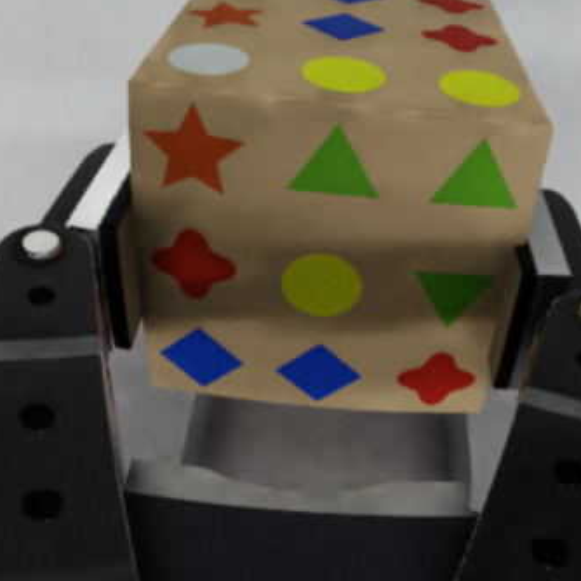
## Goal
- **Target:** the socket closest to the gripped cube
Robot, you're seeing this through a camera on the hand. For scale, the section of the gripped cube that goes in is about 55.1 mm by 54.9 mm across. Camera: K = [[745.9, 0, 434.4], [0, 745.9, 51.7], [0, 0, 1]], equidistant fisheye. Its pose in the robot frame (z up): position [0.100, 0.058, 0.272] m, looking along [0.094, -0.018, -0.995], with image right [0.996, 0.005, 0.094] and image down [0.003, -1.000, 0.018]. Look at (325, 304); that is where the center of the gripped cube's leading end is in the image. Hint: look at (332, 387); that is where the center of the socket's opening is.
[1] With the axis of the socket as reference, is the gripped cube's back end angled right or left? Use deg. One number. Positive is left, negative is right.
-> 1

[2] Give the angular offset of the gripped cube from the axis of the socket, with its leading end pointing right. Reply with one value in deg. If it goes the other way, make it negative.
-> 1

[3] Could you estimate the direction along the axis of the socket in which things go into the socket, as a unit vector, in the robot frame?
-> [-0.09, -0.90, -0.43]

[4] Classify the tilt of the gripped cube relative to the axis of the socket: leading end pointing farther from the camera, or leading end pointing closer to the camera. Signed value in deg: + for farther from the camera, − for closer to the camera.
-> -5

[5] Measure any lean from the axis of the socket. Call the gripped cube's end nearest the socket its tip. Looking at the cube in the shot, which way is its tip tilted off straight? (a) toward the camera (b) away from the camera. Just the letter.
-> a

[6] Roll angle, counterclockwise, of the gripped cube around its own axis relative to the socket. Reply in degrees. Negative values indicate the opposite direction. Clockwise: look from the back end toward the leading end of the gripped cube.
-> 1

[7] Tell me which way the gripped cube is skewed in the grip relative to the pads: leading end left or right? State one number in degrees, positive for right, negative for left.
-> 2

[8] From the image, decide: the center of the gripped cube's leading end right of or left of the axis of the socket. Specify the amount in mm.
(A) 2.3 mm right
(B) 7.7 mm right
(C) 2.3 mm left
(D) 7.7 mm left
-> C

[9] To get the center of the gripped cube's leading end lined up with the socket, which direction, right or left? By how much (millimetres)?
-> 2.3 mm right

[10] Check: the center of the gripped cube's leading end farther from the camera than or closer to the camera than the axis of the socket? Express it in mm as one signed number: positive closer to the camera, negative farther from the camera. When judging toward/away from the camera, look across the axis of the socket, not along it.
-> 0.3

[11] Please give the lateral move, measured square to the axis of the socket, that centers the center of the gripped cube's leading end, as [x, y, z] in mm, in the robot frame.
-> [2.3, -0.1, -0.3]
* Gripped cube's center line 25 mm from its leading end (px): (331, 192)
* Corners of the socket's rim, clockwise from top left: (221, 283), (455, 303), (476, 506), (175, 484)
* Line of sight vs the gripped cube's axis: 49 degrees
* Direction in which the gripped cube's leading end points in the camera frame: [-0.11, 0.93, 0.35]
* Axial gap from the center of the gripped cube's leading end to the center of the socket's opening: 25.7 mm
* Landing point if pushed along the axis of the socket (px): (321, 387)
